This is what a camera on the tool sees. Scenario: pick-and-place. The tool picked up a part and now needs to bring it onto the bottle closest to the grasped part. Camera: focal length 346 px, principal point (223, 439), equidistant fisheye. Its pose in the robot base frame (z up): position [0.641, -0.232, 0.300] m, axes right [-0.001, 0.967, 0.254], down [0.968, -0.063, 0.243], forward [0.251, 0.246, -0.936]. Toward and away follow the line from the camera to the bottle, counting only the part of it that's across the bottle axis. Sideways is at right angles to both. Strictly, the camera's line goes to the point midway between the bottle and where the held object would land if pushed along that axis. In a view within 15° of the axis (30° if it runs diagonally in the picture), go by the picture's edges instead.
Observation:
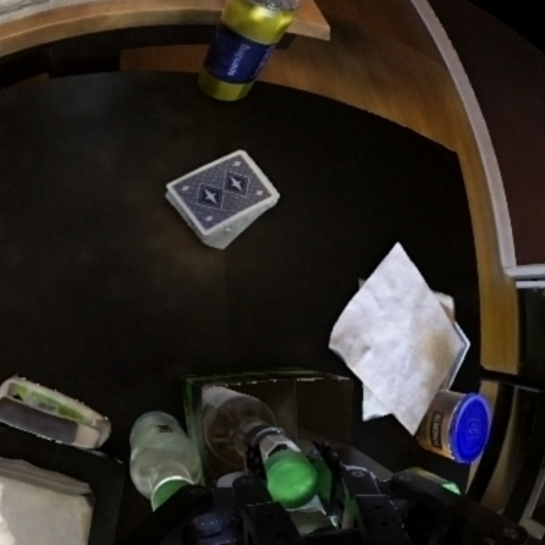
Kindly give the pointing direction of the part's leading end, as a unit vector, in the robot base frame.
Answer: [0.03, 0.26, -0.97]

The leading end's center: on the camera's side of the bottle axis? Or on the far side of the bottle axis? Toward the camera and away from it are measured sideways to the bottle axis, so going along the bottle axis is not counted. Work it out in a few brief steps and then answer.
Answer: Leading end at (286, 474), bottle at (283, 459)
Gap along the axis ≈ 5.6 mm
Pushed straight on, it lands at (281, 471)
Its miss has a component of 5.8 px away from the camera
Scale that way ≈ 1.69 px/mm
Offset = 5.8 / 1.69 = 3.4 mm
=> Far side

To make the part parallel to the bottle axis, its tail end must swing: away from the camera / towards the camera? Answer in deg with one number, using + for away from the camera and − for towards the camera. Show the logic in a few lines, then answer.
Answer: Leading end at (286, 474)
10 mm back along its center line: (289, 481)
If it were straight, that would be at (295, 481)
The difference has a component of 3.9 px towards the camera
At about 1.76 px/mm, that's 3.9 / 1.76 = 2.2 mm
Its tail end leans asin(2.2 / 10) = 13° that way, so its leading end points away from the camera
=> 13

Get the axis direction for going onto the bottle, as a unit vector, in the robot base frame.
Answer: [0.00, 0.00, -1.00]

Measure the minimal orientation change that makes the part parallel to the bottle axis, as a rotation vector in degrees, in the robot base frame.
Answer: [-15, 2, 0]
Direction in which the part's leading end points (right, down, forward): [0.01, -0.22, 0.97]
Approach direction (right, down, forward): [-0.25, -0.24, 0.94]
